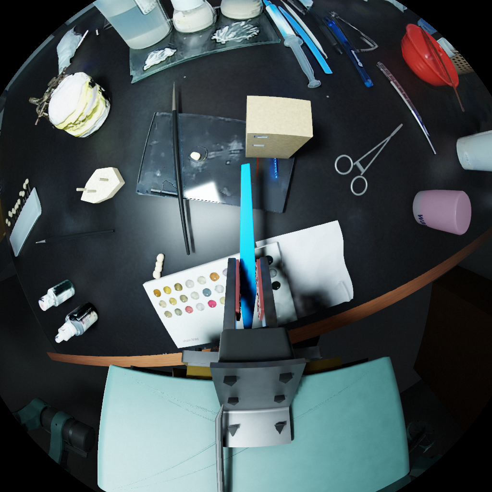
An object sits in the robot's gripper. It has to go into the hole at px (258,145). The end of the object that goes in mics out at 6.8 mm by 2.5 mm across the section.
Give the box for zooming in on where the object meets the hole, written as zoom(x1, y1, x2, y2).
zoom(200, 130, 300, 230)
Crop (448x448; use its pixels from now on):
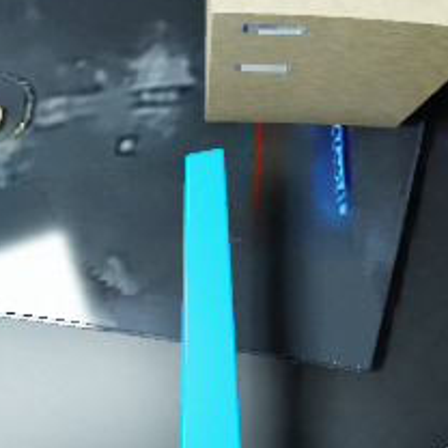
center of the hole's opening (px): (263,68)
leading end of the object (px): (204,149)
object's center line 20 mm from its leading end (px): (207,274)
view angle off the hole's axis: 74°
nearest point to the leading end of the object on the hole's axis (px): (263,148)
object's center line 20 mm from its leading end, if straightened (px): (204,274)
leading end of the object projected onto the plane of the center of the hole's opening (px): (205,70)
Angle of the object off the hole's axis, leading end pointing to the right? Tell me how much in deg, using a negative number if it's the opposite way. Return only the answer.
-1
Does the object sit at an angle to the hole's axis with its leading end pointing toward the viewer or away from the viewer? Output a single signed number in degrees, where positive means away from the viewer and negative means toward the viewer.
1
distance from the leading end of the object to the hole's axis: 9.2 mm
